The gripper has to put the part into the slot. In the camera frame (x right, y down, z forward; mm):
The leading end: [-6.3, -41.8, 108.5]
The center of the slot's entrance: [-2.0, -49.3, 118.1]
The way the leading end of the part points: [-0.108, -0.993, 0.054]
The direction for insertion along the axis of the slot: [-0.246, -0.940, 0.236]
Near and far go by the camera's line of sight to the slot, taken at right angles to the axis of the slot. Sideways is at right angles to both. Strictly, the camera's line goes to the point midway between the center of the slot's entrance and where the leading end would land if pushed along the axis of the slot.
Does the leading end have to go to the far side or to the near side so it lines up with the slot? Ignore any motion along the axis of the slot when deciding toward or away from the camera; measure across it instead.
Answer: Far side

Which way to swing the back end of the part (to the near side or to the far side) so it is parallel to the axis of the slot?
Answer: Near side

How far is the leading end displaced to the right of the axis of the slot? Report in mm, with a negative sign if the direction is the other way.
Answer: -5.4

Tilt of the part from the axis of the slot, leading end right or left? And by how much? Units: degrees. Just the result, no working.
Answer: 9.2° right
